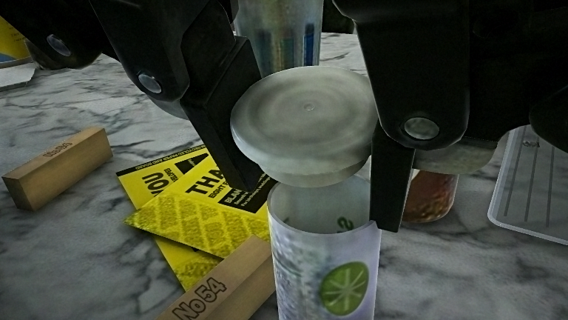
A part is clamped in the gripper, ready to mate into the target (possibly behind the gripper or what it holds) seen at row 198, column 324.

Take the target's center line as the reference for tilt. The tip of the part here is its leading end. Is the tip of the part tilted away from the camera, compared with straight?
Yes
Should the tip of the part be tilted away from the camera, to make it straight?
No
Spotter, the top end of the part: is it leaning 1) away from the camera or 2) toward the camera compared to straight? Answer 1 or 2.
2
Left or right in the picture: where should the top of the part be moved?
Right
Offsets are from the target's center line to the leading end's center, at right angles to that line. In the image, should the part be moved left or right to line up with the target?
Right
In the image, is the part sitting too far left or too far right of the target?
Left
